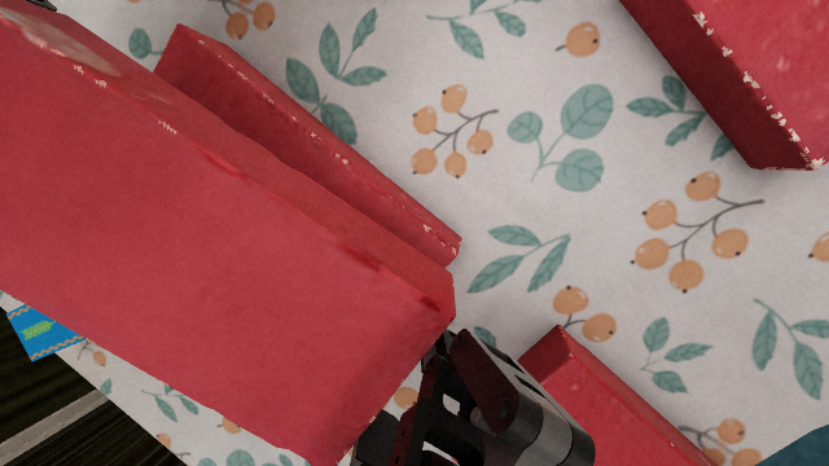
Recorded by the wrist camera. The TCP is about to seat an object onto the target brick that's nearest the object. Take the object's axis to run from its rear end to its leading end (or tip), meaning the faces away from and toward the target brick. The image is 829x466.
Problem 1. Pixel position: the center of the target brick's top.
(269, 203)
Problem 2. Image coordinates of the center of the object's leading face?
(225, 236)
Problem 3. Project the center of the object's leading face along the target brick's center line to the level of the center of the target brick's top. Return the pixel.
(270, 224)
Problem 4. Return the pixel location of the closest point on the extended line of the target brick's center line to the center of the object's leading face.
(223, 211)
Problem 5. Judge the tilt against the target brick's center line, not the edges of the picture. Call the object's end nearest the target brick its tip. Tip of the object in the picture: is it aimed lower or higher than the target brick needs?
higher
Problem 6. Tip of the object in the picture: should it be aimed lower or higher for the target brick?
lower
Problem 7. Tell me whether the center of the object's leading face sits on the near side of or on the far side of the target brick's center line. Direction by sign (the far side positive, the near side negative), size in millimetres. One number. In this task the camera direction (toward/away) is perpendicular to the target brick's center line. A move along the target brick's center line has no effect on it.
4
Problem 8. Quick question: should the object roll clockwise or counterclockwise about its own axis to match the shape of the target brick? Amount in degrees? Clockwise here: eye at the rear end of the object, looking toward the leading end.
Clockwise, 3°
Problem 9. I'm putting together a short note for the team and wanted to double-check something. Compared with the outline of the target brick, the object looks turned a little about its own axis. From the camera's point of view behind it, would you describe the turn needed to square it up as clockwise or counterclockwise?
Clockwise
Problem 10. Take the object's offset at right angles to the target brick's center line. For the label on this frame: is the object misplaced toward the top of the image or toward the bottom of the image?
Bottom
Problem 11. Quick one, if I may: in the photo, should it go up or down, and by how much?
Up, 14 mm
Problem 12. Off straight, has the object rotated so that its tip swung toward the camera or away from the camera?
Away from the camera
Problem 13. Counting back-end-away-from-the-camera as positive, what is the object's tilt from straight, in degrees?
-7 degrees
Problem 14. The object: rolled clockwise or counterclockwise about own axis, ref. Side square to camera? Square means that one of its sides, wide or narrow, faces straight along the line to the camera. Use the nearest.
Counterclockwise
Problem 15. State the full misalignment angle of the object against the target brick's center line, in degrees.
10°
